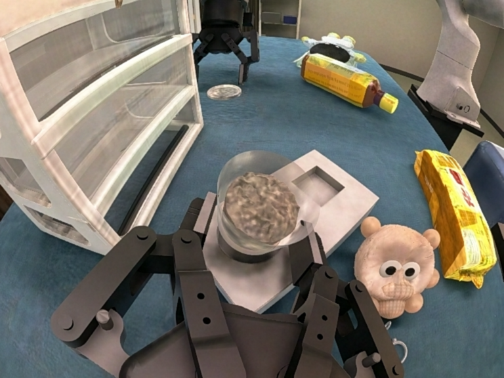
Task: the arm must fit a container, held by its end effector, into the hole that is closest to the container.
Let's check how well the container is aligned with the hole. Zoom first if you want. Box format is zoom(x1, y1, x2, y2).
zoom(190, 160, 320, 290)
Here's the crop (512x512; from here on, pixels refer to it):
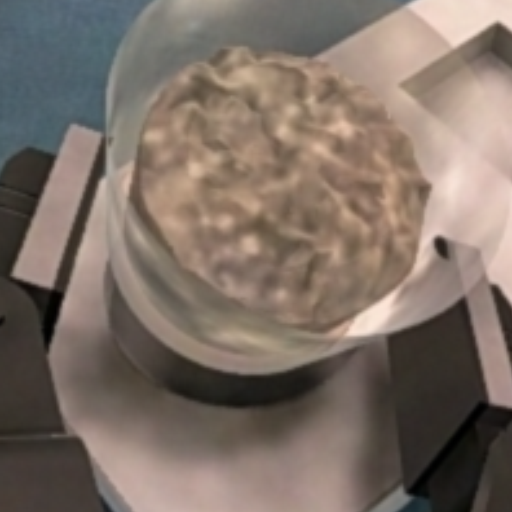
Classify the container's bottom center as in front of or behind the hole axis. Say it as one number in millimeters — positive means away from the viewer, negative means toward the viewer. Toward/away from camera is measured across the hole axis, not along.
-0.3
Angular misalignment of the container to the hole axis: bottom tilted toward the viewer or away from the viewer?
Away
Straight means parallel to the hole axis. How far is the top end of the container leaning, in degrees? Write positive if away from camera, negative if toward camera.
-8°
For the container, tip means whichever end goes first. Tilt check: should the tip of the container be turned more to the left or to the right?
right
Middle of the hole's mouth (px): (239, 281)
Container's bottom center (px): (240, 245)
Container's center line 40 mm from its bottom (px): (322, 128)
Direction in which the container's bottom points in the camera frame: [-0.28, 0.52, 0.80]
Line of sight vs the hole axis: 30°
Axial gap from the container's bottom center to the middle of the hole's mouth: 12.9 mm
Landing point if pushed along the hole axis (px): (240, 282)
